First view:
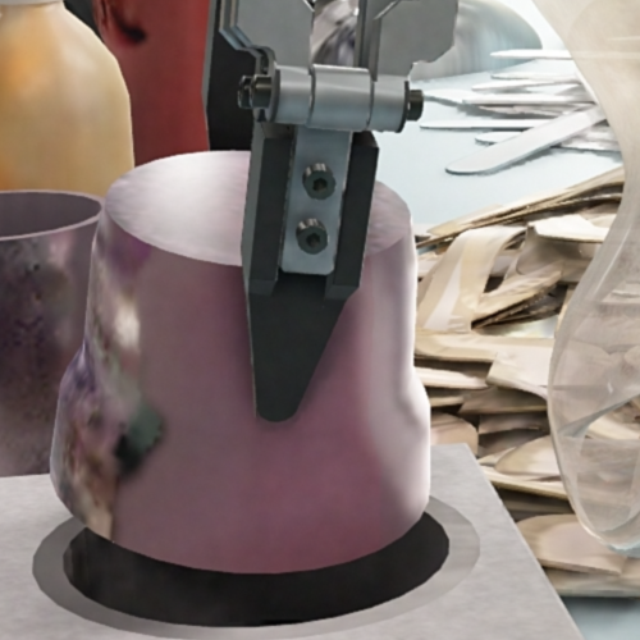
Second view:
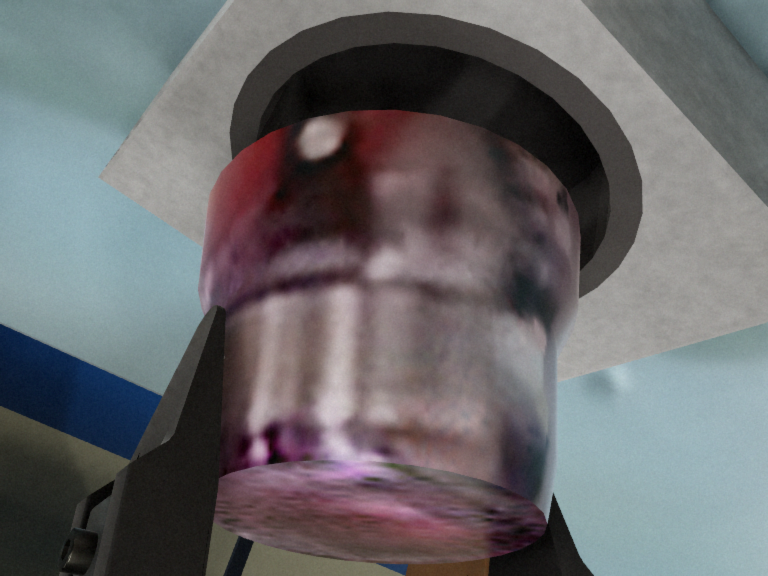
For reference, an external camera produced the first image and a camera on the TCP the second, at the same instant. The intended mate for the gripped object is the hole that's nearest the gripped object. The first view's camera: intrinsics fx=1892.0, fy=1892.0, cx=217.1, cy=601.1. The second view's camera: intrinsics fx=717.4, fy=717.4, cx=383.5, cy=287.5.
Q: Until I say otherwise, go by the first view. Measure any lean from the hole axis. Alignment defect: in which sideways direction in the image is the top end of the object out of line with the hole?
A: Right
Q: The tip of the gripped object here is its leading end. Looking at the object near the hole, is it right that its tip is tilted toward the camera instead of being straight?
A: No
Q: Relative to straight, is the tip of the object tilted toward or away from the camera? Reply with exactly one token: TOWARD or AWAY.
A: AWAY
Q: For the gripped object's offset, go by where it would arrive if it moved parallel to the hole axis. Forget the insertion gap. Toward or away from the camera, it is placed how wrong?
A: Too far away from the camera
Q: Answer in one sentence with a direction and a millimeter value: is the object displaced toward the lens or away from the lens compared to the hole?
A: It is displaced 2.9 mm away from the lens.
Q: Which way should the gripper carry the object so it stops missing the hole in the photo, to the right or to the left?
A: It should carry it to the right.
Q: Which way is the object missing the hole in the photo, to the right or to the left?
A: It's missing it to the left.
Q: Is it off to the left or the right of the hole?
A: left
